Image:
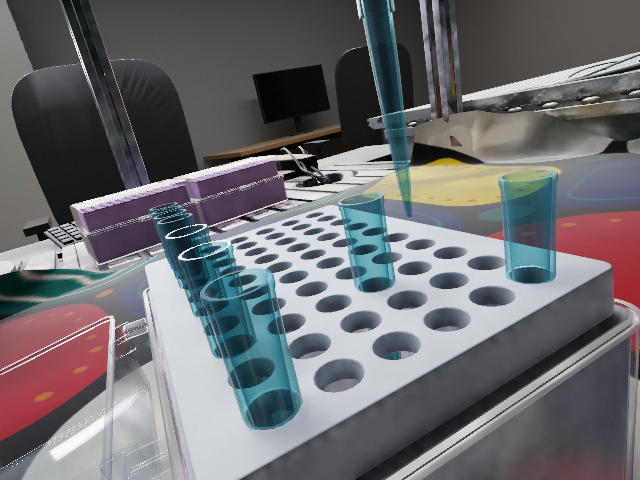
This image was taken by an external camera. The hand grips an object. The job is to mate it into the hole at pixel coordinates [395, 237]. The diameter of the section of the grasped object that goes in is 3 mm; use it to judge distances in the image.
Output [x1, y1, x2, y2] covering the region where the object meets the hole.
[340, 110, 520, 290]
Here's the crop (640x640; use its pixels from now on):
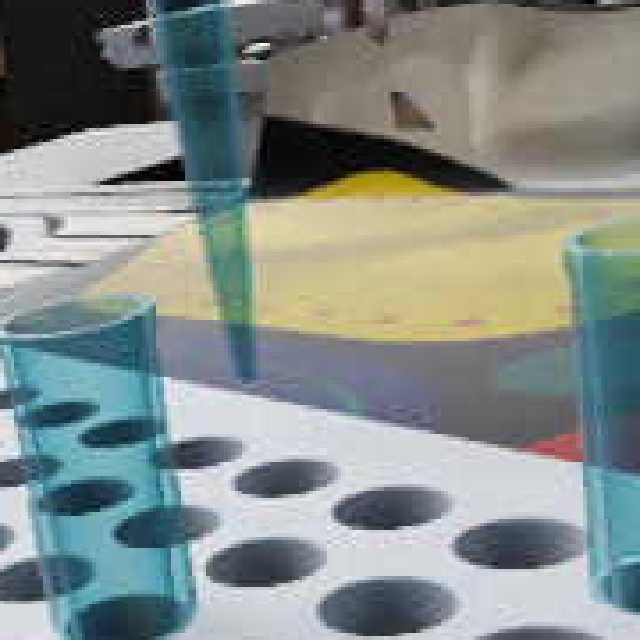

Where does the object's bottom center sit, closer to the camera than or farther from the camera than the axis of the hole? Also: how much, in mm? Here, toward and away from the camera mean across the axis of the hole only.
farther, 2.8 mm

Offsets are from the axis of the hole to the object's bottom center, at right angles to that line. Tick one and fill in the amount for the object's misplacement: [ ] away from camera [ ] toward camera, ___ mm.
Away from camera, 2.8 mm

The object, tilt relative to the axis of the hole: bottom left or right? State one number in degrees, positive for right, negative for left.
0

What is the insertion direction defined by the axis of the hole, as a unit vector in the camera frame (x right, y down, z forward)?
[0.21, 0.93, 0.29]

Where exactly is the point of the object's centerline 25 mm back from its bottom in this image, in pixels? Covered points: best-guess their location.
(197, 62)

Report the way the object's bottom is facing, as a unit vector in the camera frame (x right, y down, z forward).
[0.22, 0.93, 0.29]

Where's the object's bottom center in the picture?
(248, 383)

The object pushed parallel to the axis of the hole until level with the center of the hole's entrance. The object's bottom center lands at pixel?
(255, 432)

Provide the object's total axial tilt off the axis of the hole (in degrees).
1°
